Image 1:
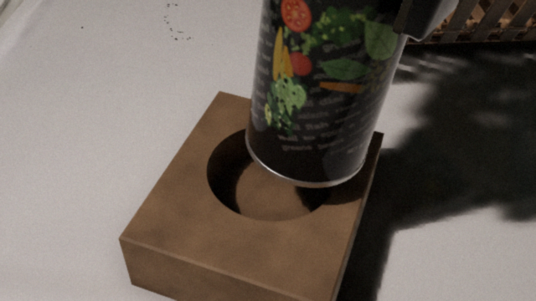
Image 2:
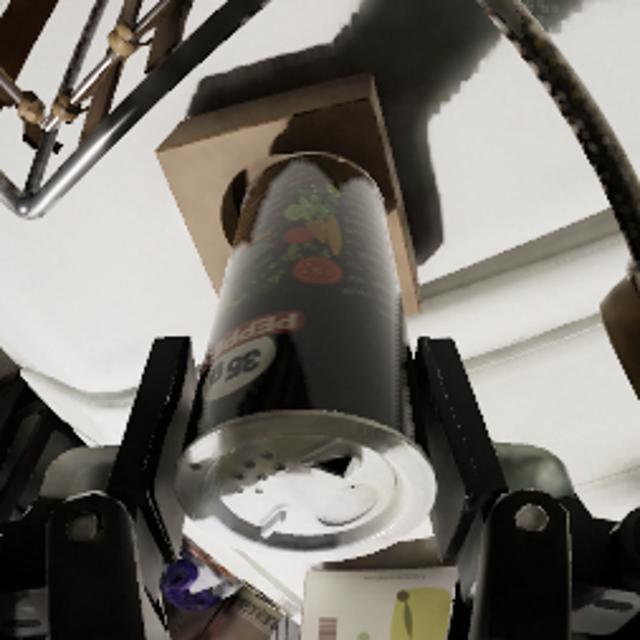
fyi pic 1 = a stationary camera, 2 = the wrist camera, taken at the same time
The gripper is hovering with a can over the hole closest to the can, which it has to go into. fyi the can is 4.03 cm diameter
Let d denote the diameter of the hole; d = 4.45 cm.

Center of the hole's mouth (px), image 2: [291, 221]
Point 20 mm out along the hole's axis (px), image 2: [282, 257]
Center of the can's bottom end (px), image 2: [313, 218]
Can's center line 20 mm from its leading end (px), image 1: [316, 95]
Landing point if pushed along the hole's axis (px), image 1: [303, 165]
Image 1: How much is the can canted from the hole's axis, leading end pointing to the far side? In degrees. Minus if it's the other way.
1
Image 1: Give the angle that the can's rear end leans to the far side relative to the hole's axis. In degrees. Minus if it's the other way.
-1
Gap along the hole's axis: 11.7 mm
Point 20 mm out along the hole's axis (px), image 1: [273, 126]
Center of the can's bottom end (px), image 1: [306, 141]
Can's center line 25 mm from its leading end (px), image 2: [311, 266]
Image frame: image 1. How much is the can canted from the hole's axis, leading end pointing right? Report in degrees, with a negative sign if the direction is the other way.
-5
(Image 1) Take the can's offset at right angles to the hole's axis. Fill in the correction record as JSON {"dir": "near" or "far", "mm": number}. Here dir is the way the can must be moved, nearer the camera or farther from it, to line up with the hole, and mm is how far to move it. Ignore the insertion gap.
{"dir": "near", "mm": 2.9}
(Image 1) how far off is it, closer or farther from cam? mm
farther, 2.9 mm
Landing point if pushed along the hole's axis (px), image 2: [316, 199]
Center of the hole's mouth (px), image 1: [271, 169]
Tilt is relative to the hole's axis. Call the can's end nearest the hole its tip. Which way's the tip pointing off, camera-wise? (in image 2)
Away from the camera.
